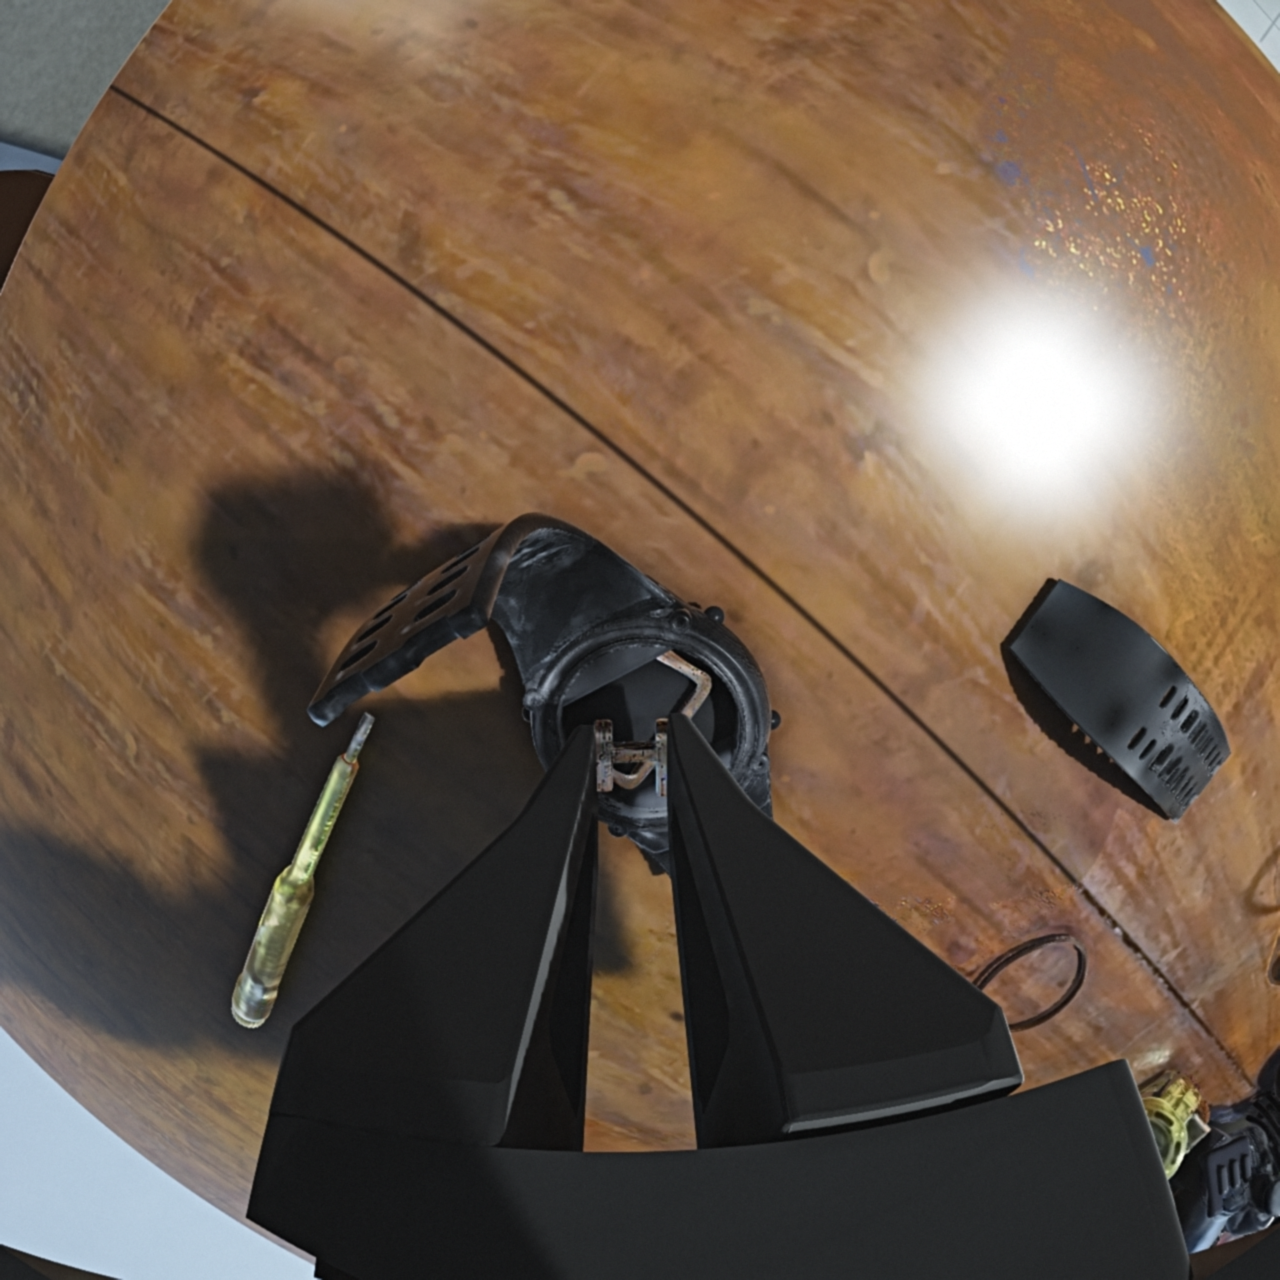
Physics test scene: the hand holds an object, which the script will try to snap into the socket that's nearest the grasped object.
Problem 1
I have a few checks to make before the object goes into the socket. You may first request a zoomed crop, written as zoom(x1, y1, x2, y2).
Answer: zoom(450, 610, 790, 950)
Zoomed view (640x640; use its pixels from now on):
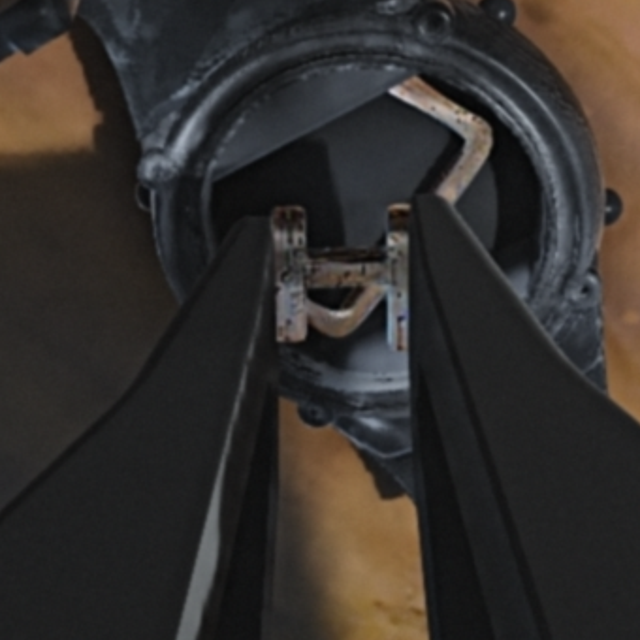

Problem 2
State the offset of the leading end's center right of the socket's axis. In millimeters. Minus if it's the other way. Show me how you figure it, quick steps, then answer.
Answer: Leading end at [346, 272], socket at [370, 234]
Gap along the axis ≈ 9.5 mm
Pushed straight in, it lands at [355, 231]
Its miss has a component of 15.6 px left
Scale that way ≈ 9.84 px/mm
Offset = 15.6 / 9.84 = 1.6 mm
Answer: -1.6

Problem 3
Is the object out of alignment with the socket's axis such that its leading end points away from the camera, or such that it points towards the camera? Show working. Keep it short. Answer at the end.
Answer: Leading end at [346, 272]
10 mm back along its center line: [346, 315]
If it were straight, that would be at [335, 322]
The difference has a component of 8.3 px towards the camera
At about 9.98 px/mm, that's 8.3 / 9.98 = 0.8 mm
Its tail end leans asin(0.8 / 10) = 5° that way, so its leading end points away from the camera
Answer: Away

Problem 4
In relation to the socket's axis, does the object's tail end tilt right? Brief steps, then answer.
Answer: Leading end at [346, 272]
10 mm back along its center line: [346, 315]
If it were straight, that would be at [335, 322]
The difference has a component of 9.7 px right
At about 11.48 px/mm, that's 9.7 / 11.48 = 0.8 mm
Its tail end leans asin(0.8 / 10) = 5° that way, so its leading end points left
Answer: Yes

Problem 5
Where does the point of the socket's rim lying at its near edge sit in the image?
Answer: [404, 67]

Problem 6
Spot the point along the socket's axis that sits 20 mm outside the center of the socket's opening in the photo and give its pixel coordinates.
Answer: [352, 328]

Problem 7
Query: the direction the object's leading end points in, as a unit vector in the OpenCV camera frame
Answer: [-0.01, -0.22, 0.98]

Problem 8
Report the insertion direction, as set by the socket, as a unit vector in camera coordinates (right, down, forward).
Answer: [0.09, -0.28, 0.96]

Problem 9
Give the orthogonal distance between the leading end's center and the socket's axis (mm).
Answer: 1.6 mm
